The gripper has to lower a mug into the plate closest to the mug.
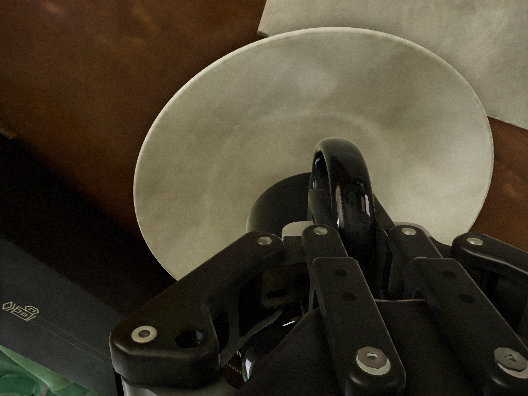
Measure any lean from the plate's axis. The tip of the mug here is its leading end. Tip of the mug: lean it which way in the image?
Left
